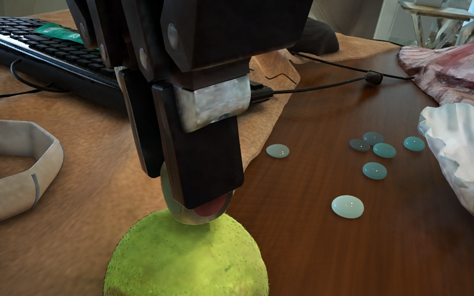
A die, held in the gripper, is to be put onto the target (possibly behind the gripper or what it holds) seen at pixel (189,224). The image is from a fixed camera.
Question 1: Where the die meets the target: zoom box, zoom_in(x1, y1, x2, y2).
zoom_in(140, 160, 240, 260)
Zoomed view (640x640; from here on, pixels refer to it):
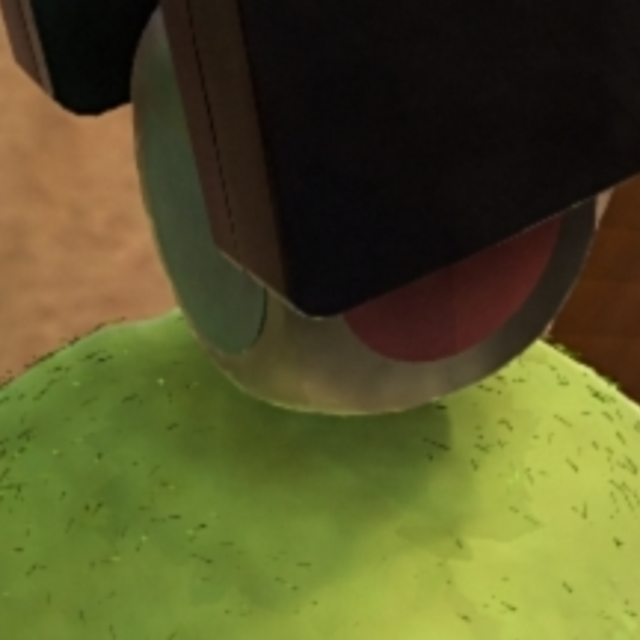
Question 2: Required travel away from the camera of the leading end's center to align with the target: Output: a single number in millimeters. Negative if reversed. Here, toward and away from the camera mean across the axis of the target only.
-0.2
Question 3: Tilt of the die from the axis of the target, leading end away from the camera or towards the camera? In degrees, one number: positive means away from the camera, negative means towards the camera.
-8
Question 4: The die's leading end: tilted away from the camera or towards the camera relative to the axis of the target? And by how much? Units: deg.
Towards, 8 deg
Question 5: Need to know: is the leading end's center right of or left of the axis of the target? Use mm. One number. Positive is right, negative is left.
+2.3
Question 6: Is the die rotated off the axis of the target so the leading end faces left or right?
Right
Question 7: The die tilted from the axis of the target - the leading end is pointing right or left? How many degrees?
Right, 7 deg
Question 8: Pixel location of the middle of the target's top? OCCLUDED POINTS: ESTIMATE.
[318, 410]
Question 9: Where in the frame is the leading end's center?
[365, 316]
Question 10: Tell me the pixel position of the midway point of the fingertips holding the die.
[332, 123]
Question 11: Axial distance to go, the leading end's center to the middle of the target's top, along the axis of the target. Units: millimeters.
6.5 mm
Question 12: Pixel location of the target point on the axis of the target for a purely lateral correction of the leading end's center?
[322, 317]
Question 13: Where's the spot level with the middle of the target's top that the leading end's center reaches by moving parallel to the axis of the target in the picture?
[359, 408]
